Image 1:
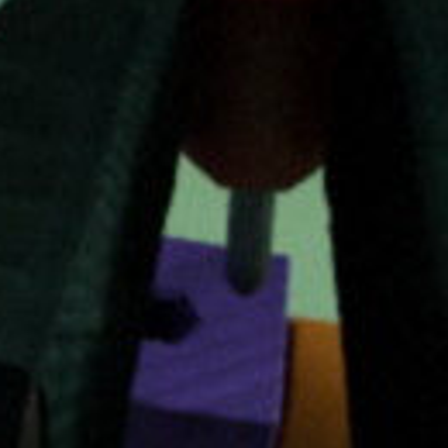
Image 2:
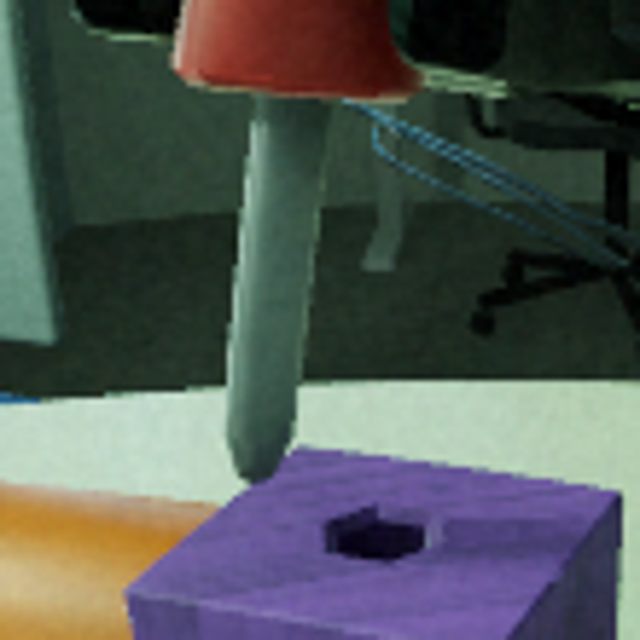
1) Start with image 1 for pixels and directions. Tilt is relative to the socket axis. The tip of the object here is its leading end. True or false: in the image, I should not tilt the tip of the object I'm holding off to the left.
False
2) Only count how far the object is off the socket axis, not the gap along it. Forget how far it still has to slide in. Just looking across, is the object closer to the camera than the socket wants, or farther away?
farther away
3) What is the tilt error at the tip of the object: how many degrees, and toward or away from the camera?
10.3° away from the camera
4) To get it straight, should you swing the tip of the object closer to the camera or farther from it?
closer
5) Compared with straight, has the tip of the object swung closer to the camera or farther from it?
farther
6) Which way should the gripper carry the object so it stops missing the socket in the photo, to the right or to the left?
It should carry it to the left.
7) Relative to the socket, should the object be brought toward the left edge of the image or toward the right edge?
It should be brought toward the left edge.
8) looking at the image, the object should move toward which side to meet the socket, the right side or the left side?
the left side
